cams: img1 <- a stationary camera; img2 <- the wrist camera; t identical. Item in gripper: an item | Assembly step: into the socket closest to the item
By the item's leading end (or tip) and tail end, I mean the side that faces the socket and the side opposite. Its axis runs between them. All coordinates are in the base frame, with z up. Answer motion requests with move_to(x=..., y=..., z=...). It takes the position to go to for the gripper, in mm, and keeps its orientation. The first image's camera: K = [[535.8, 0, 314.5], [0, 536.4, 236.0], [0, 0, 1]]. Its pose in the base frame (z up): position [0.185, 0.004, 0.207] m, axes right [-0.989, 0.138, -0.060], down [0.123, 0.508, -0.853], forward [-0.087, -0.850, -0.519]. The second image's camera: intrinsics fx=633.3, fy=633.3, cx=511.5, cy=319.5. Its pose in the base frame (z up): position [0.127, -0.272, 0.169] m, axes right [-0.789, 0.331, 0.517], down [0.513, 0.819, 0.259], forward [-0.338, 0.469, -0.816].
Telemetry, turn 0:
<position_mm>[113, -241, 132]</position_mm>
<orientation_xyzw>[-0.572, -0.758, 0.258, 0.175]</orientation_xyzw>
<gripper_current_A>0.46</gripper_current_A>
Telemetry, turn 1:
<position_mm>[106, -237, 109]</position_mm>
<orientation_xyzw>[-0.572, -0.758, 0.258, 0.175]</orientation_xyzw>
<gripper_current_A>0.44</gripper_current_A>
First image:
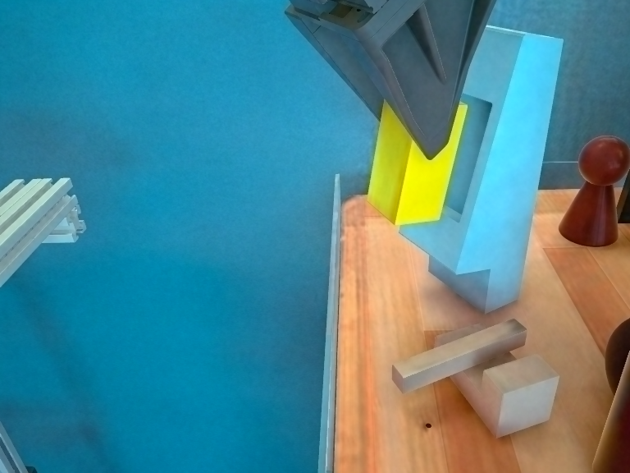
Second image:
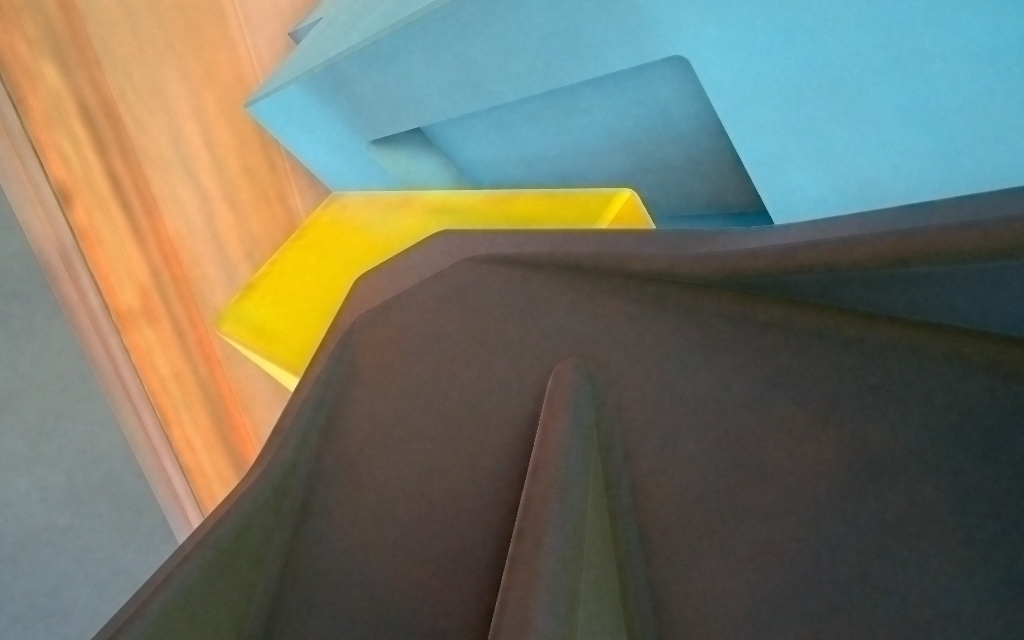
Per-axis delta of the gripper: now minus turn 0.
[-7, 4, -23]
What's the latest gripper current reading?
0.44 A
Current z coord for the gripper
109 mm
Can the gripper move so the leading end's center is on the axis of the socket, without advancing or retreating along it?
move_to(x=106, y=-237, z=108)
